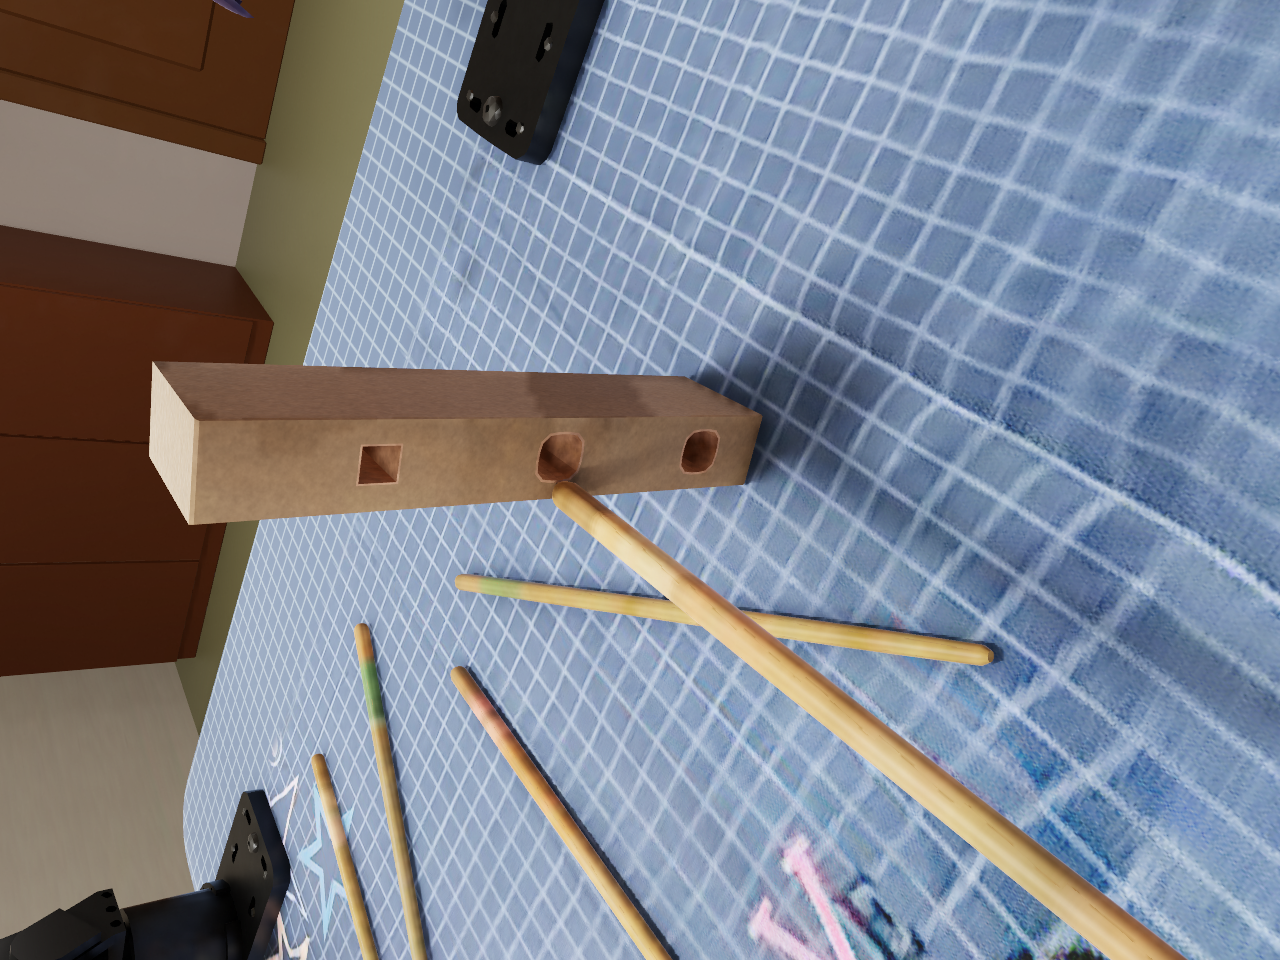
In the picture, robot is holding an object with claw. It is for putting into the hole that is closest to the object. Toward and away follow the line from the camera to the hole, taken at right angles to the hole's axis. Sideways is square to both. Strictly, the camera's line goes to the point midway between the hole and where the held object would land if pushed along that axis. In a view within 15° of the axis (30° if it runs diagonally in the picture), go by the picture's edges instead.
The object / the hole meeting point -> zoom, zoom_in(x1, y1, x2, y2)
zoom_in(480, 360, 680, 560)
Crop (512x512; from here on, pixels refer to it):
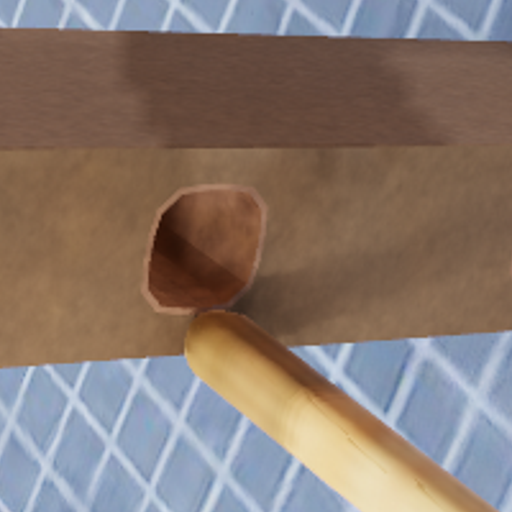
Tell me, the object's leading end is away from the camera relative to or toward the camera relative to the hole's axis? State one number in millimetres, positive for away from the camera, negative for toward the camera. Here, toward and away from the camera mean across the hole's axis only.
5.7
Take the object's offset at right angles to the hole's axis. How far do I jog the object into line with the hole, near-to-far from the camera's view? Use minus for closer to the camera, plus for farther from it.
-5.7 mm
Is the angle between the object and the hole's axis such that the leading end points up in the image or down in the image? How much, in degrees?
up, 1 degree
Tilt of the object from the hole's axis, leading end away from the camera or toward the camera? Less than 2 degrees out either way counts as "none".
none
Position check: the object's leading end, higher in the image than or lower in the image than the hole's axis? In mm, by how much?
lower, 6.8 mm
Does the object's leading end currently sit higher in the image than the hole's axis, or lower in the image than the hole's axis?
lower
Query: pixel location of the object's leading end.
(205, 333)
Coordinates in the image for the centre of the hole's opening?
(205, 249)
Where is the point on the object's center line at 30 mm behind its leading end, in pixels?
(371, 465)
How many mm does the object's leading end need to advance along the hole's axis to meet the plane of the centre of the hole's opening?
1.0 mm
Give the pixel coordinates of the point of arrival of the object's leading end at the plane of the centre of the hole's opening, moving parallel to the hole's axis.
(200, 329)
